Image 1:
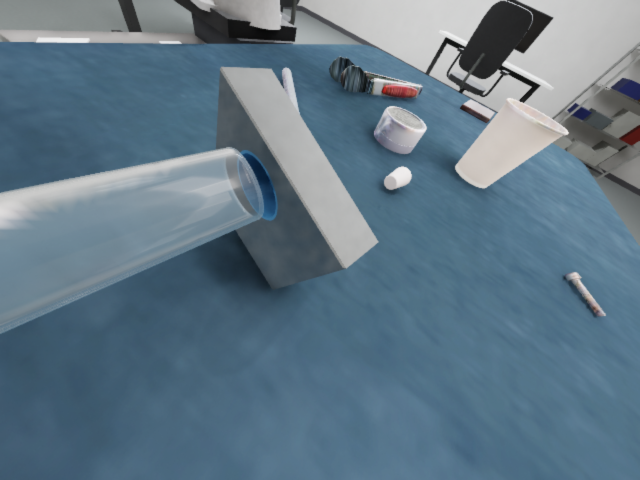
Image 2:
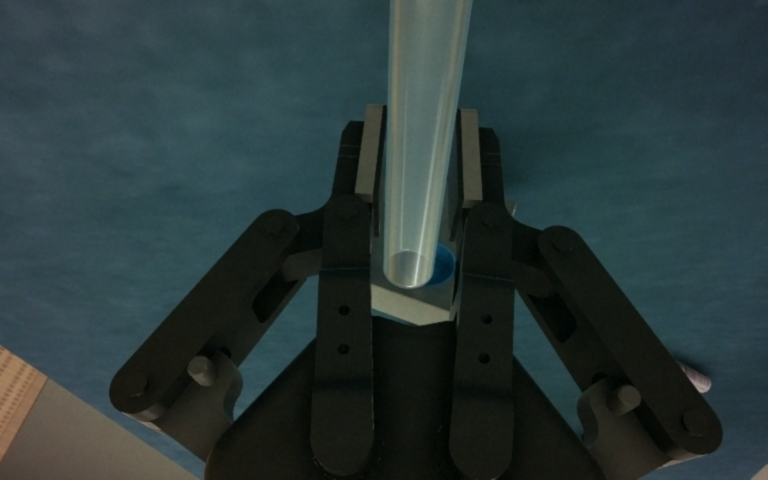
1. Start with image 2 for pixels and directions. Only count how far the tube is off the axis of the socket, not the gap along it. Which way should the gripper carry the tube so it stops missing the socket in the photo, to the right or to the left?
It should carry it to the right.
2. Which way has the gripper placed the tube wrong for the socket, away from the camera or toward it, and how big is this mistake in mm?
Toward the camera, 12.6 mm.
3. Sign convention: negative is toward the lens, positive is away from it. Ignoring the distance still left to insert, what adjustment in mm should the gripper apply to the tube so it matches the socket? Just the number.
12.6
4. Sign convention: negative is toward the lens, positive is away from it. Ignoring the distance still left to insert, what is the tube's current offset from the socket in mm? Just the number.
-12.6
